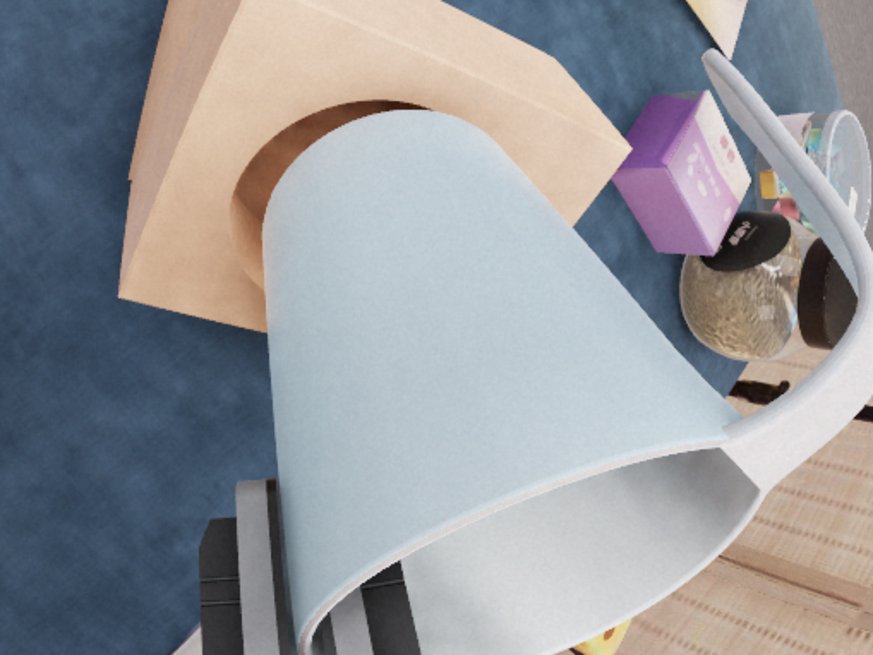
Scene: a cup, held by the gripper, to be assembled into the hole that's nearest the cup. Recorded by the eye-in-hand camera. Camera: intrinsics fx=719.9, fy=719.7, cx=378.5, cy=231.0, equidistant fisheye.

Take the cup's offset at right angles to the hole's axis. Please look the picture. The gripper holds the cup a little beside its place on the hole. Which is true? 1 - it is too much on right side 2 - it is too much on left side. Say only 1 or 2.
1
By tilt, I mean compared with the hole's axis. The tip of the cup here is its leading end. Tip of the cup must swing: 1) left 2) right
2
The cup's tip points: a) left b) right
a
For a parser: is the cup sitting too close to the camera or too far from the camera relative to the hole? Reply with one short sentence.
It is too close to the camera.
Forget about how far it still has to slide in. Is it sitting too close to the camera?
Yes
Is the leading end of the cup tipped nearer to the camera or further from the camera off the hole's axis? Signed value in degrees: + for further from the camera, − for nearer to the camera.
1
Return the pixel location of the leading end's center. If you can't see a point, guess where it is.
[391, 221]
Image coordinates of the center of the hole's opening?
[364, 219]
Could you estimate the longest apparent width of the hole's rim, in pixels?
269
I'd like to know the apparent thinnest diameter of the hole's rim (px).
208
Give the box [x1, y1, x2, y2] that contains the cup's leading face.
[262, 106, 511, 315]
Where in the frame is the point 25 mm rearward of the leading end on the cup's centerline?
[419, 287]
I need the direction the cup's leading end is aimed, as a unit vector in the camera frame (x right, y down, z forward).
[-0.23, -0.60, 0.76]
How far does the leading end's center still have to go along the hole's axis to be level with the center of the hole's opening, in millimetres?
8.3 mm
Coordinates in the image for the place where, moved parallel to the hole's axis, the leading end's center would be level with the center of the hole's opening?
[384, 201]
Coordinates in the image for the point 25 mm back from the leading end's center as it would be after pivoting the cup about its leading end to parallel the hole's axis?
[414, 289]
